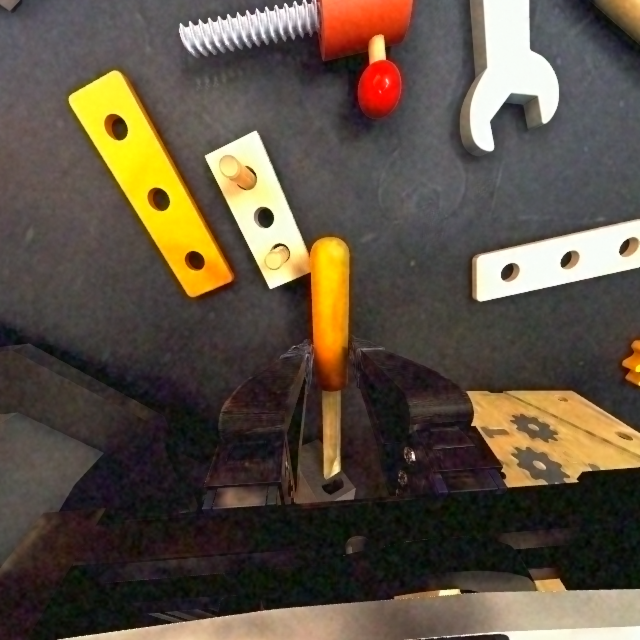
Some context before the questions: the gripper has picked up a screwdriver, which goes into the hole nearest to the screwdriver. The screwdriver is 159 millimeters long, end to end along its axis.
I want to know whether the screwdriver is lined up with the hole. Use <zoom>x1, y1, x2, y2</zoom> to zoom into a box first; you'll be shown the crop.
<zoom>280, 420, 380, 520</zoom>
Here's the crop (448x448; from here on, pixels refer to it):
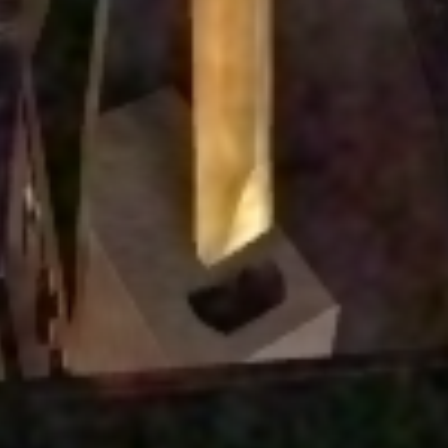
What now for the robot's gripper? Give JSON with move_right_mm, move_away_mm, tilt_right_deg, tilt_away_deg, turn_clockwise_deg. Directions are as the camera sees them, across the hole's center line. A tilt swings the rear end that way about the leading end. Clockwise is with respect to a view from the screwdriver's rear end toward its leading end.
{"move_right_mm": 1.2, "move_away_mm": -6.7, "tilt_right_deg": 6, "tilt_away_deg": 1, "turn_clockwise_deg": 0}
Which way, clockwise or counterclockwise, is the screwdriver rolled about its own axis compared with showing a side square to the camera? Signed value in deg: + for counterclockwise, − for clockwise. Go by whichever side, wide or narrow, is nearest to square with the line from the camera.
35
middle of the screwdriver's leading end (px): [233, 242]
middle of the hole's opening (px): [235, 287]
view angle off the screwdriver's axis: 38°
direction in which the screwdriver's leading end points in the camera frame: [0.02, 0.94, 0.35]
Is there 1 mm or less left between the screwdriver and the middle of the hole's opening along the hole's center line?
yes
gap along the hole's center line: 1 mm
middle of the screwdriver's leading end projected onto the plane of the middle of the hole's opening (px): [233, 246]
